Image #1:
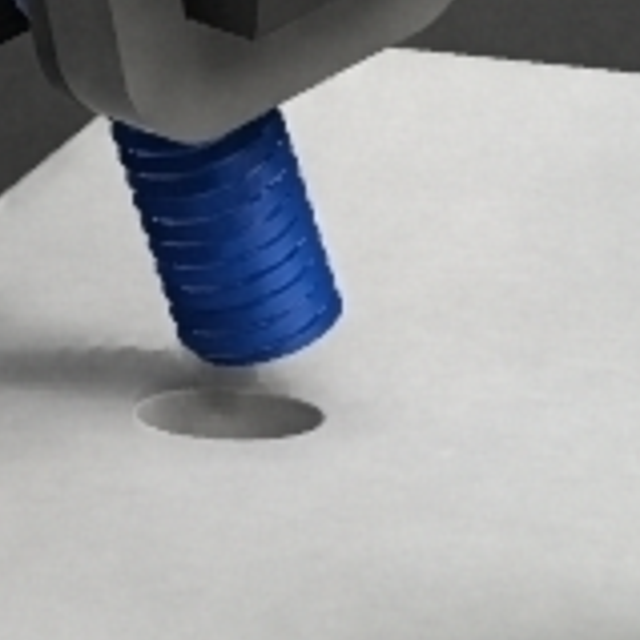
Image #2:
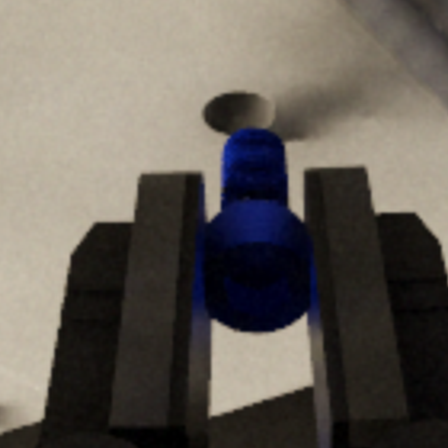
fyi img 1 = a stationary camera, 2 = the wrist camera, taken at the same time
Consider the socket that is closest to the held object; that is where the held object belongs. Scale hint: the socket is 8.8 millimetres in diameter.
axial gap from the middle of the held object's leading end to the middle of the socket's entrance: 3.6 mm
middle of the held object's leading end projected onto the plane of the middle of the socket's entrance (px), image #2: (253,130)
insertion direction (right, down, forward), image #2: [-0.07, -0.79, 0.61]
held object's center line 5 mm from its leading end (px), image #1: (233,237)
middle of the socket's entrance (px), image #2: (238,115)
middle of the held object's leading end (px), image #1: (261,322)
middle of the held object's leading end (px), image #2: (254,152)
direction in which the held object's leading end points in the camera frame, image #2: [-0.08, -0.49, 0.87]

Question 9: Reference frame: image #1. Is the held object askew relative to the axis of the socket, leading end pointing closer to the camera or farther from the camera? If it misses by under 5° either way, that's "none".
farther

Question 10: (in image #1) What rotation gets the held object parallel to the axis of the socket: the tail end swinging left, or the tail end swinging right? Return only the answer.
right

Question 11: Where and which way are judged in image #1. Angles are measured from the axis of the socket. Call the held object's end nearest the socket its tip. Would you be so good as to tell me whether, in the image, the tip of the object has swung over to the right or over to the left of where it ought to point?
It has swung 17.5° over to the right.
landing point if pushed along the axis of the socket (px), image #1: (258,393)
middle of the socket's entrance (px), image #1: (229,411)

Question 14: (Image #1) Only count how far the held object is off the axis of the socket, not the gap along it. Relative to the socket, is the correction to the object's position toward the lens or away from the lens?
Toward the lens

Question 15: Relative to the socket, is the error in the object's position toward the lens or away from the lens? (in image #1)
Away from the lens

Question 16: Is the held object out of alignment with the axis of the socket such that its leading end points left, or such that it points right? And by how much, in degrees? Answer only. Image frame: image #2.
right, 0.3°

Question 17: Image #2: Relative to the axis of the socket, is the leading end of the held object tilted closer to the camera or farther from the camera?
farther
